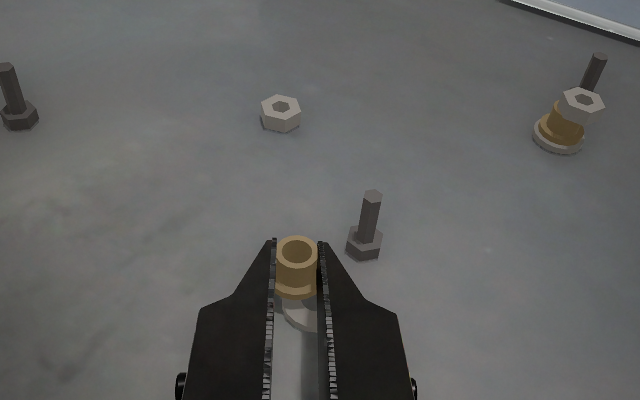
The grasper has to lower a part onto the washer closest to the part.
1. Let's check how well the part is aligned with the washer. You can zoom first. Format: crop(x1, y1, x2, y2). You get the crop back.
crop(210, 180, 390, 360)
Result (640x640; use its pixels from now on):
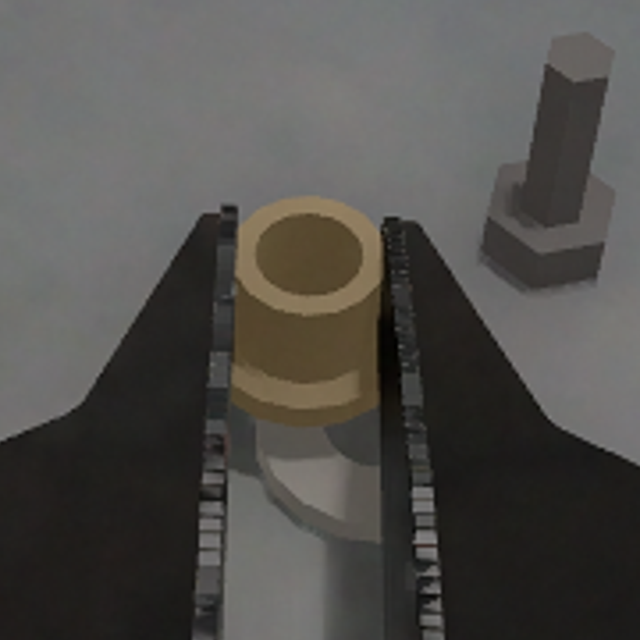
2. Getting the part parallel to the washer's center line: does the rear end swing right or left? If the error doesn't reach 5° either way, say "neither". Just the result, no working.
neither
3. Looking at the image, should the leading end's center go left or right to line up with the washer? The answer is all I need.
Right
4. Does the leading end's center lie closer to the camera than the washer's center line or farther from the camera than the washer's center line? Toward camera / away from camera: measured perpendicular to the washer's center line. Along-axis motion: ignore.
Farther
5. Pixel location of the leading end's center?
(304, 342)
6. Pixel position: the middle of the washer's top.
(375, 423)
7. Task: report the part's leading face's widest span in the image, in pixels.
206
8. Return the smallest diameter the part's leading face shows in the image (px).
162
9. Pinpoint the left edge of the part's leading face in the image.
(199, 332)
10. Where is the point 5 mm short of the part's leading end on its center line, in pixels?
(306, 294)
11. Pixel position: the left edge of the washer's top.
(256, 411)
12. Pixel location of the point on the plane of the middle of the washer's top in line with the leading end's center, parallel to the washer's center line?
(301, 373)
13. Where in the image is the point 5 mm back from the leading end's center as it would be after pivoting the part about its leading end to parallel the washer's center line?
(308, 295)
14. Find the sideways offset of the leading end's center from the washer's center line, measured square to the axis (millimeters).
6
